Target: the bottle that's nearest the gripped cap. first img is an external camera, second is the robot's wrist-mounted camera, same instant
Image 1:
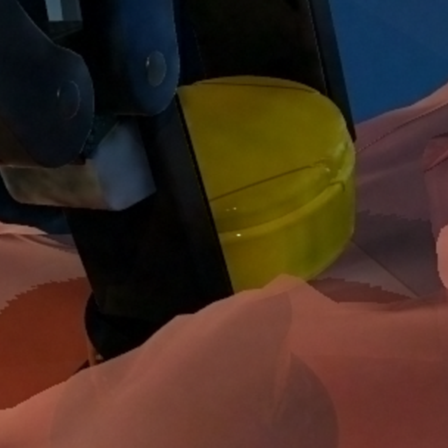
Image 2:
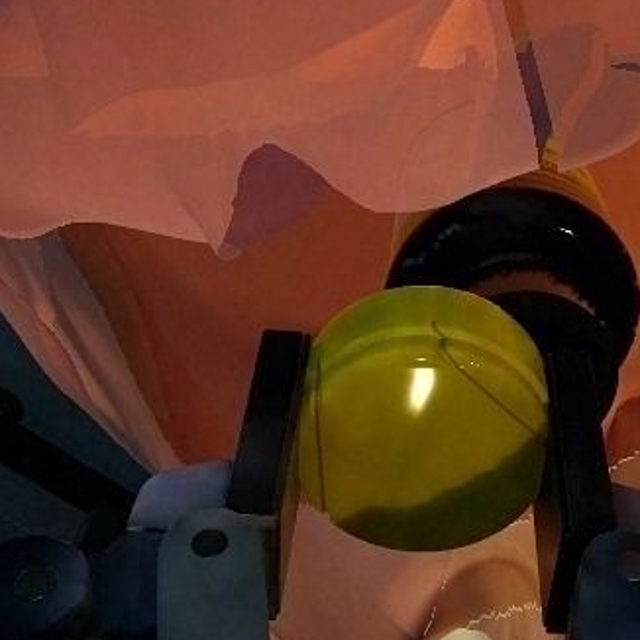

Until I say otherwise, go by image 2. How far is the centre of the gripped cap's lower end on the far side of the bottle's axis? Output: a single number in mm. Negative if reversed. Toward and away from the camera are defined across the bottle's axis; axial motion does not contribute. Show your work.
Image 2: leading end at x=425, y=391, bottle at x=523, y=379
Image 1: leading end at x=228, y=227, bottle at x=186, y=311
Let g be the gap along the axis, d the offset away from image 2's camera, and s the offset to the right in image 2
s ≈ -16.3 mm
In image 2 it looks -0.6 mm out along the axis: 0.48 g + 0.87 d + 0.09 s = -0.6
In image 1 it looks 13.5 mm out along the axis: 0.73 g + 0.24 d - 0.64 s = 13.5
Solving: g = 4.7 mm, d = -1.6 mm
Answer: -1.6
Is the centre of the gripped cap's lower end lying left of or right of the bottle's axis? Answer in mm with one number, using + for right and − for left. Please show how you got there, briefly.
Leading end at x=425, y=391, bottle at x=523, y=379
Gap along the axis ≈ 4.7 mm
Pushed straight on, it lands at x=425, y=377
Its miss has a component of 97.1 px left
Scale that way ≈ 5.97 px/mm
Offset = 97.1 / 5.97 = 16.3 mm
Answer: -16.3
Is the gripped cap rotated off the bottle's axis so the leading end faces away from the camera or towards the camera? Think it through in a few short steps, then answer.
Leading end at x=425, y=391
10 mm back along its center line: x=423, y=429
If it were straight, that would be at x=424, y=422
The difference has a component of 7.0 px away from the camera
At about 5.67 px/mm, that's 7.0 / 5.67 = 1.2 mm
Its rear end leans asin(1.2 / 10) = 7° that way, so its leading end points towards the camera
Answer: Towards
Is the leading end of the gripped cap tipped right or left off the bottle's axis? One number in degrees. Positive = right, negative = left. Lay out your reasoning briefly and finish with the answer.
Leading end at x=425, y=391
10 mm back along its center line: x=423, y=429
If it were straight, that would be at x=424, y=422
The difference has a component of 1.5 px left
At about 6.5 px/mm, that's 1.5 / 6.5 = 0.2 mm
Its rear end leans asin(0.2 / 10) = 1° that way, so its leading end points right
Answer: 1
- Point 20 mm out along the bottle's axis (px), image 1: x=183, y=213
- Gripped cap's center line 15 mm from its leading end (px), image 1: x=217, y=149
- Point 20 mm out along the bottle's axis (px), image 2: x=533, y=442
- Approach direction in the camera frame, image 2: [-0.05, -0.37, 0.93]
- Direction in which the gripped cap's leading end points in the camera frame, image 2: [-0.04, -0.48, 0.88]
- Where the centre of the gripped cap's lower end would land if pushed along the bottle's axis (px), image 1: x=228, y=249
